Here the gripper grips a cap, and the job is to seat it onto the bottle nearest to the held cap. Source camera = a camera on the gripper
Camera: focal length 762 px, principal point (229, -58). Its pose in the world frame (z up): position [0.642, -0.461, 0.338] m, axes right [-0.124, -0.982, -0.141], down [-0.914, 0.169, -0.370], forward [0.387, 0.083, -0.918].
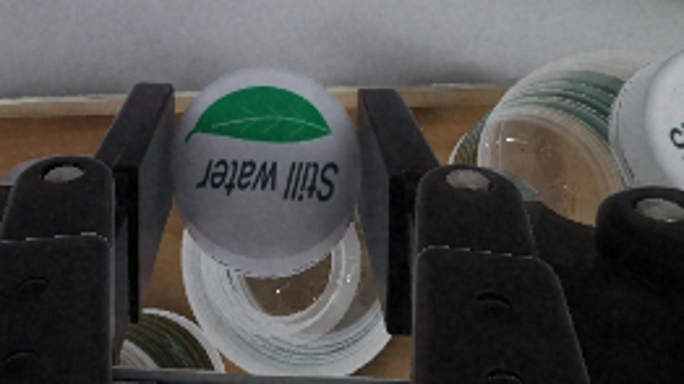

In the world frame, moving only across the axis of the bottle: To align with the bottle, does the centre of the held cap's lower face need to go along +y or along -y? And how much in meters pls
0.0014 m +y
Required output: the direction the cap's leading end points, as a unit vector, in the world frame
[-0.15, 0.11, -0.98]
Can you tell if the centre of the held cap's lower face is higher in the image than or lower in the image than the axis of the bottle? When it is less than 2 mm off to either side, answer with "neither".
higher
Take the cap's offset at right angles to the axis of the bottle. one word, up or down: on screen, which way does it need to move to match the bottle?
down
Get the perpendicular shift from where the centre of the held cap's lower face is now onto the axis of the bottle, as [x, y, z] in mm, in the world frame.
[-12.6, 1.4, 0.0]
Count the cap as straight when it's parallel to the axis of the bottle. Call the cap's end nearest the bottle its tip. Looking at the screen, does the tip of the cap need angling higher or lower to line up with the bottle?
Higher
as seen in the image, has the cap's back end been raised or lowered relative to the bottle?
it's been raised.
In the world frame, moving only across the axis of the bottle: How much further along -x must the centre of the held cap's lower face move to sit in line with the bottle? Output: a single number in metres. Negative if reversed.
0.0126
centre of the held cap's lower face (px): (265, 180)
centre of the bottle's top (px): (270, 256)
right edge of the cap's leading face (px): (357, 180)
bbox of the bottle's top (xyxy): [200, 181, 343, 336]
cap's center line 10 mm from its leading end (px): (265, 164)
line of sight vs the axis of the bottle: 5°
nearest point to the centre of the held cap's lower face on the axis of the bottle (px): (268, 256)
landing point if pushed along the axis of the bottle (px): (268, 181)
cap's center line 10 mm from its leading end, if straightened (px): (260, 174)
